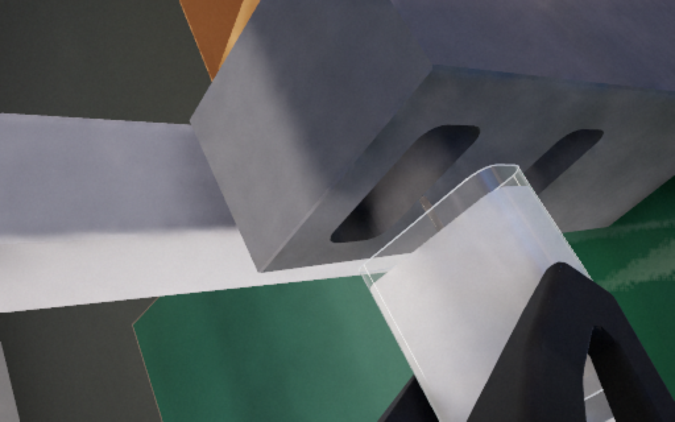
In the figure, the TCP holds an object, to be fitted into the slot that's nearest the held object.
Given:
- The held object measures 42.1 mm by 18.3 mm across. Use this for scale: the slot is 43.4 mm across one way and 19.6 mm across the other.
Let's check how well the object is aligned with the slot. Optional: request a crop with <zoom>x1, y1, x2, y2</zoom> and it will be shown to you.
<zoom>210, 60, 560, 410</zoom>
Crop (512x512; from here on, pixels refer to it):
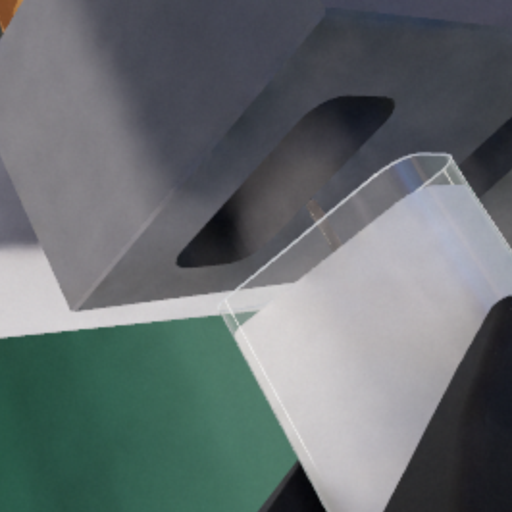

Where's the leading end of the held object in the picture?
(310, 202)

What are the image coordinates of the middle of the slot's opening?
(281, 187)

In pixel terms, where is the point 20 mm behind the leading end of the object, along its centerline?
(376, 314)

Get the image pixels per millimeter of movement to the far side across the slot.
2.6

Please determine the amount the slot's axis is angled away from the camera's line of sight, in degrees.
67

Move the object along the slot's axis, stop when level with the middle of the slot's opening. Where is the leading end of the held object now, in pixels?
(295, 176)

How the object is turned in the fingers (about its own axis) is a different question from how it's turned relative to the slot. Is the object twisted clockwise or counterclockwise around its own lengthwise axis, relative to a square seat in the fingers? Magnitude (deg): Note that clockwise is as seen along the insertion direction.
6° clockwise

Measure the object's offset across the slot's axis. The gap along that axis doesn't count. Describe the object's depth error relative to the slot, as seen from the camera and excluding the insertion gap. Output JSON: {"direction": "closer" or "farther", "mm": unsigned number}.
{"direction": "closer", "mm": 1}

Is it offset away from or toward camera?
Toward

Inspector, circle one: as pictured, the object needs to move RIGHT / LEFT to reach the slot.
Left

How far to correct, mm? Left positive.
3 mm

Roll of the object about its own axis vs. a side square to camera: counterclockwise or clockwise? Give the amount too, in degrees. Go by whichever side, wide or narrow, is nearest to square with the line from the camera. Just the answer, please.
30° counterclockwise

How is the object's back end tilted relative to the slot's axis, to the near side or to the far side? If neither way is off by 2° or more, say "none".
far side

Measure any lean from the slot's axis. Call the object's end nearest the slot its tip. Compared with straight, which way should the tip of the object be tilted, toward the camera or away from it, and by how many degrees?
Away from the camera, 4°

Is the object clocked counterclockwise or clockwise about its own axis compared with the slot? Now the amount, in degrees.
7° clockwise
